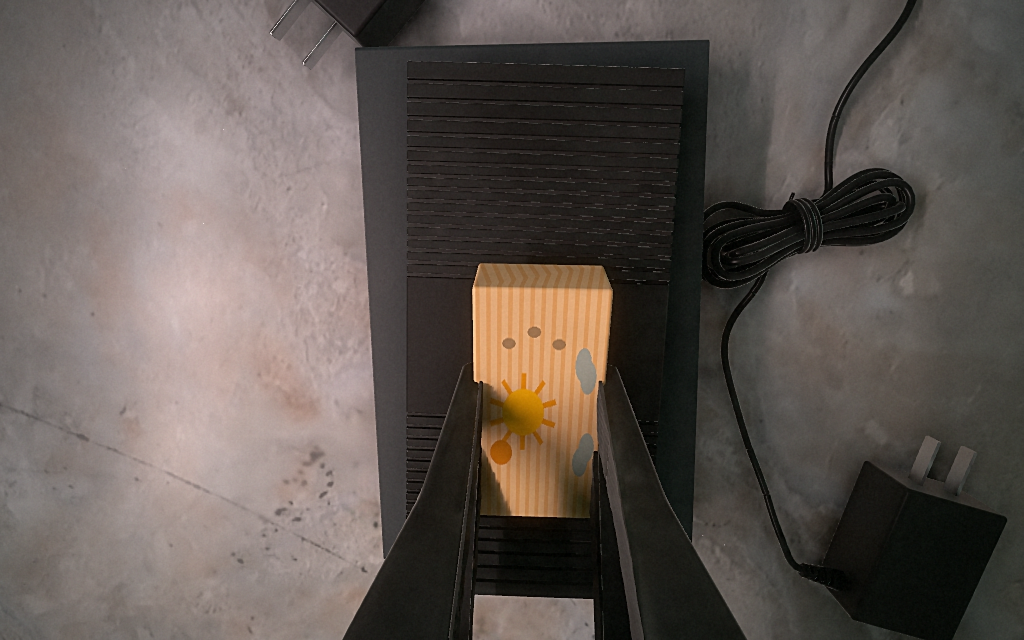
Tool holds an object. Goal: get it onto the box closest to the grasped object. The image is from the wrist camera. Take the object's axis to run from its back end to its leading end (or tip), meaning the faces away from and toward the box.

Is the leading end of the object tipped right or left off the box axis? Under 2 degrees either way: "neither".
neither

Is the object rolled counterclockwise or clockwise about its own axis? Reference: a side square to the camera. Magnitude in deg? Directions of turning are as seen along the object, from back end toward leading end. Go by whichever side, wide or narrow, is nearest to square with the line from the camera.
3 degrees clockwise

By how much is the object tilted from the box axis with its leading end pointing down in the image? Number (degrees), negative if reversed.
-14

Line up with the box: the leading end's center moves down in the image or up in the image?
up

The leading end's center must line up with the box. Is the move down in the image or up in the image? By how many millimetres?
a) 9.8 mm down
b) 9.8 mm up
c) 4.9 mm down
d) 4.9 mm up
d

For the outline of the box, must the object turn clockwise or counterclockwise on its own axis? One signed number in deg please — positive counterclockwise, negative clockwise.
-1

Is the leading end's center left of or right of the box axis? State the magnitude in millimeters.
0.4 mm right

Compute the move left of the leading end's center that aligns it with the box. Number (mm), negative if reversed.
0.4

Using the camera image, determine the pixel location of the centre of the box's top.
(535, 350)

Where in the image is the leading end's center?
(537, 376)

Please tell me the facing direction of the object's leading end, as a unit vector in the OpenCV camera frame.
[0.03, -0.39, 0.92]

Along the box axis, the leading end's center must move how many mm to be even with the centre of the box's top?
Hard to tell from nearly end-on: roughly 0 to 16 mm. A look from the side would help.

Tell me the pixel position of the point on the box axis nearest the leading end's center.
(535, 357)
